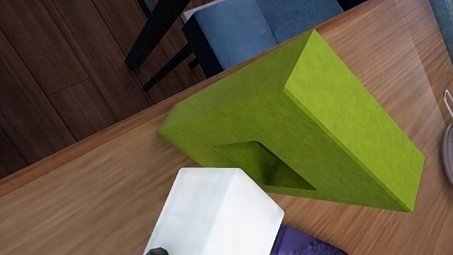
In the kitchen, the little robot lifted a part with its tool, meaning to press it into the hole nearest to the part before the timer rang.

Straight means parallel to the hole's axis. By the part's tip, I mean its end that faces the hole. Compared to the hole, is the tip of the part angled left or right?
Left.
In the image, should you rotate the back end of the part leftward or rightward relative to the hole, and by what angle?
Leftward, 5.3°
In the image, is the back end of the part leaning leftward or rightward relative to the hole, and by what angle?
Rightward, 5.3°
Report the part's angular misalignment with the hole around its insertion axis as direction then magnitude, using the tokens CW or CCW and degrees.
CW 13.8
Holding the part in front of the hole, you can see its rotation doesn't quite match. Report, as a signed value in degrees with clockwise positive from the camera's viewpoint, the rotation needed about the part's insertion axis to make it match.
-13.8 degrees
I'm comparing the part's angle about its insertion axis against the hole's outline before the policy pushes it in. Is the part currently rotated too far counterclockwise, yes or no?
No.
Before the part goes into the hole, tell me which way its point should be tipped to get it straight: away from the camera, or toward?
Toward
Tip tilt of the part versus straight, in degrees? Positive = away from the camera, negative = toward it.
+7.8°
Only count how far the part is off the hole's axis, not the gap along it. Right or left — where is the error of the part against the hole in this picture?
Left
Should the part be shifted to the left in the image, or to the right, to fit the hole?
It should be shifted to the right.
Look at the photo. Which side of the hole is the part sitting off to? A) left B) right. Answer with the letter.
A
